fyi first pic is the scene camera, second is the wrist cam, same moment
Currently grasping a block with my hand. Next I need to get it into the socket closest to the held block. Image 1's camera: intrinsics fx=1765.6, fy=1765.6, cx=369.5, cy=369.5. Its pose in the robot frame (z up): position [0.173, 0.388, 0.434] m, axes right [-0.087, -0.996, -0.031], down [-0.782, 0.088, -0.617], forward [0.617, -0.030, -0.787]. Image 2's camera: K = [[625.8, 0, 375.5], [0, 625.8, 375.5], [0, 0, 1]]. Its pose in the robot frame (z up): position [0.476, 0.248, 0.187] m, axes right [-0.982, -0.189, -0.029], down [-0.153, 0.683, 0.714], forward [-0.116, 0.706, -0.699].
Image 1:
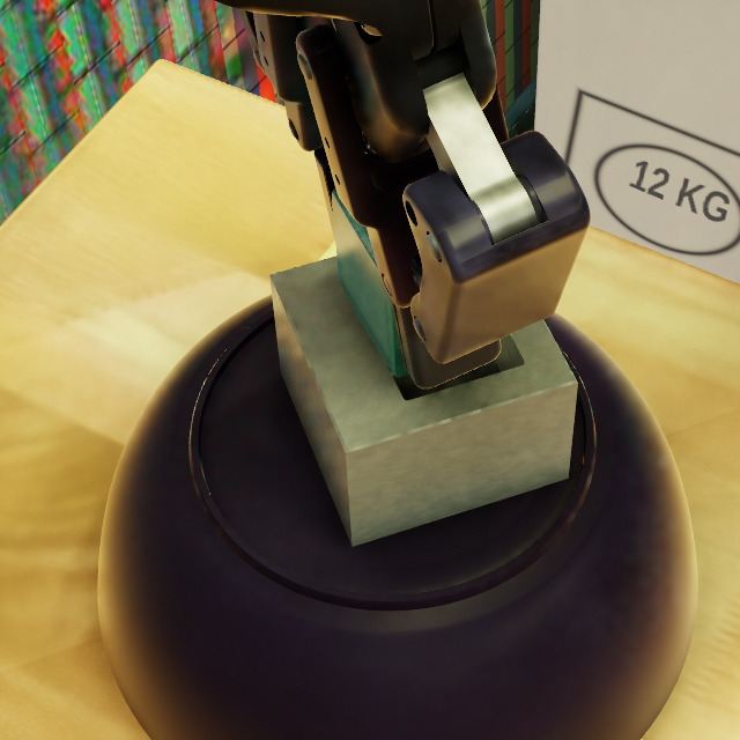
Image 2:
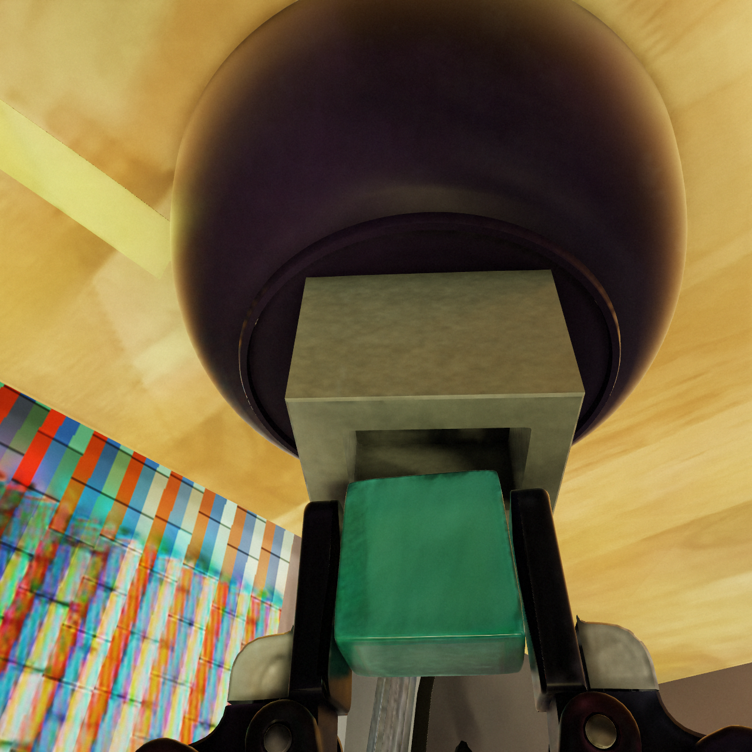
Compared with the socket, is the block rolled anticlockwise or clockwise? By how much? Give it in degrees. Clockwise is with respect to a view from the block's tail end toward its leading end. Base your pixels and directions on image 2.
6 degrees anticlockwise
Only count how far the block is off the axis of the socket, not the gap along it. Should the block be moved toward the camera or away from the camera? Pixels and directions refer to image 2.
toward the camera
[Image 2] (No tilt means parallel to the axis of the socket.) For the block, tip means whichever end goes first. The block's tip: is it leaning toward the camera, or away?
toward
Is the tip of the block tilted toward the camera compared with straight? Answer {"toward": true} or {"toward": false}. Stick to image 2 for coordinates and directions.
{"toward": true}
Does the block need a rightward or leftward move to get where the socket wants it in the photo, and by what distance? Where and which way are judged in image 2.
Rightward, 2 mm
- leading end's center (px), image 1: (413, 312)
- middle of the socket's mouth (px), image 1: (436, 323)
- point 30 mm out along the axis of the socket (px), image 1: (435, 239)
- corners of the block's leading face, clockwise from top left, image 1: (338, 285), (430, 247), (491, 340), (396, 381)
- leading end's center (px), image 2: (427, 501)
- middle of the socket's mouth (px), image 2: (435, 473)
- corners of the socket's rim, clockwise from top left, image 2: (340, 430), (533, 427), (517, 510), (353, 511)
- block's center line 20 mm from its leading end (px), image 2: (430, 589)
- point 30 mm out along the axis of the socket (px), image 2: (441, 604)
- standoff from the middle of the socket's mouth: 4 mm
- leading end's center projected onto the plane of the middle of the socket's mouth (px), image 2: (427, 486)
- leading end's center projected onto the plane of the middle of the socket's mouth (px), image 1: (413, 323)
